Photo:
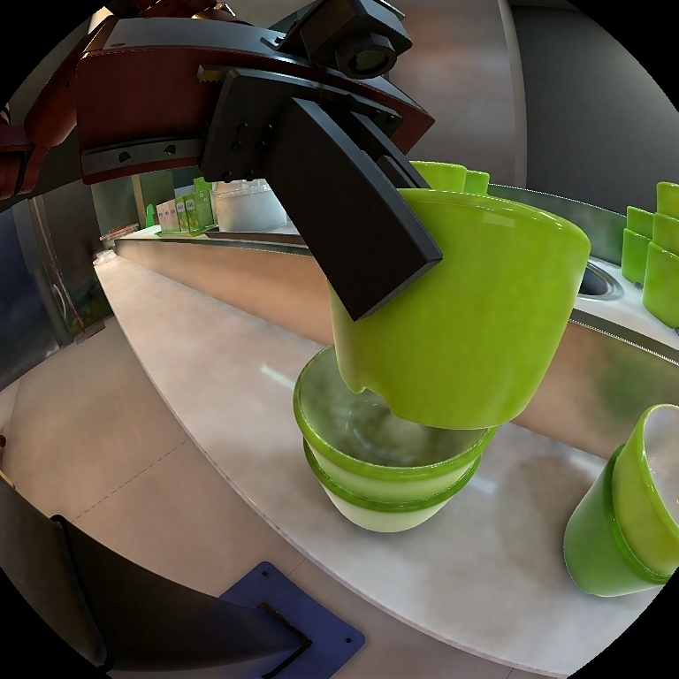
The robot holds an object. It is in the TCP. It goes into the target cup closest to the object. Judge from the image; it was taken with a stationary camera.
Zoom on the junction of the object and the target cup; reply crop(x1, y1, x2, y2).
crop(259, 120, 679, 540)
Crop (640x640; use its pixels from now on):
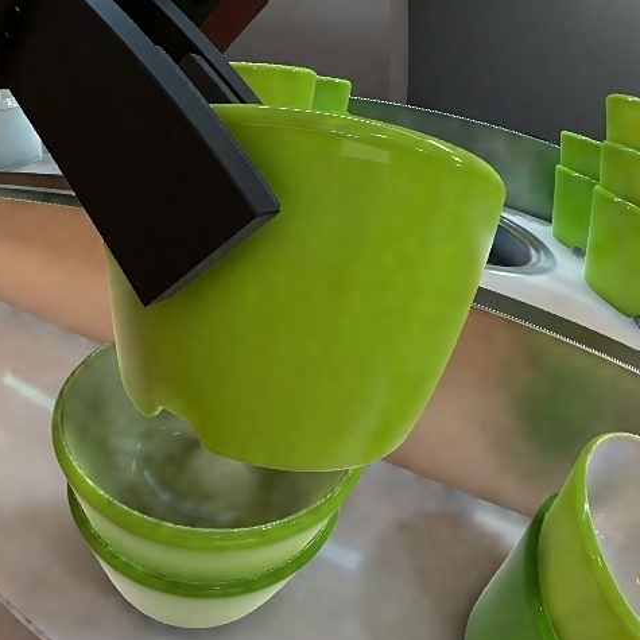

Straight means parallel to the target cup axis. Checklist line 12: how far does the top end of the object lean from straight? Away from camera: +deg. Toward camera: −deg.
14°

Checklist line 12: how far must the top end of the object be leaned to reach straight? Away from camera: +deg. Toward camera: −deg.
-14°

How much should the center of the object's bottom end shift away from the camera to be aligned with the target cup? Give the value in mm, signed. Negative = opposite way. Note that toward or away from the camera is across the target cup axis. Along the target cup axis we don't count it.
+5.9

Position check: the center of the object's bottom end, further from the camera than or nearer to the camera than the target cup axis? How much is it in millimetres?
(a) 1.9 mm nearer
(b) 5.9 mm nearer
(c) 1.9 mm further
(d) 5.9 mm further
b

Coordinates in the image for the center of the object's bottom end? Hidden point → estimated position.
(269, 383)

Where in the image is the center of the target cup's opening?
(213, 397)

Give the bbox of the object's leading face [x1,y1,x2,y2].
[121, 333, 409, 473]

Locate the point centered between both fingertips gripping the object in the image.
(239, 247)

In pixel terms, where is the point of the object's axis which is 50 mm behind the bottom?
(294, 217)

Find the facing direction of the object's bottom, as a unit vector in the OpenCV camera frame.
[-0.05, 0.94, 0.34]

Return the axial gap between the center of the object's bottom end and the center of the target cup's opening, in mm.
13.7 mm

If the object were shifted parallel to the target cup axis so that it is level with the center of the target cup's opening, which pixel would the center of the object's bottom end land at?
(263, 415)

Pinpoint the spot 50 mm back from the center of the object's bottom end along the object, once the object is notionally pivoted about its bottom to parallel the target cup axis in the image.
(290, 225)
